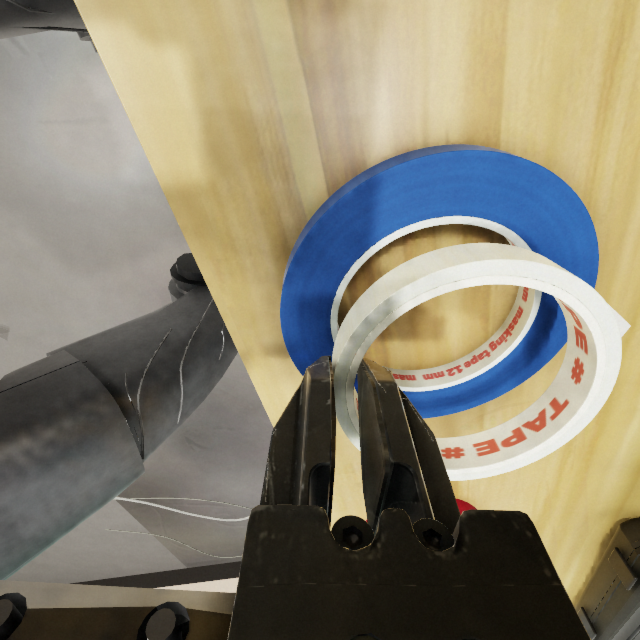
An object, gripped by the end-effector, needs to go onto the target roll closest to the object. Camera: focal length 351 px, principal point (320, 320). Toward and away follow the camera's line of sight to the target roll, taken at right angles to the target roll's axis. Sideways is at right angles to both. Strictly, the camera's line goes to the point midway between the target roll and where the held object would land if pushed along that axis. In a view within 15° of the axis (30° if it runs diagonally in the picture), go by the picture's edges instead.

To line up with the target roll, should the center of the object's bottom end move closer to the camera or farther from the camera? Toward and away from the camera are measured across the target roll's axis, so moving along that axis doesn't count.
Closer
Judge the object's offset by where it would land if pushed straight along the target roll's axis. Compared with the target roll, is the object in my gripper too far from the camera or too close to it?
It's too far from the camera.
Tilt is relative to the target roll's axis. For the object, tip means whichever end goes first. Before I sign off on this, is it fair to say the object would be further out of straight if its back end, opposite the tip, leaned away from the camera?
No
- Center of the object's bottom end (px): (459, 361)
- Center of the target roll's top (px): (434, 318)
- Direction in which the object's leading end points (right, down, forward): [0.02, -0.49, 0.87]
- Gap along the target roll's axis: 16 mm
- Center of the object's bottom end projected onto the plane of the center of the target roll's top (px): (445, 335)
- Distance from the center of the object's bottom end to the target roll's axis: 10 mm
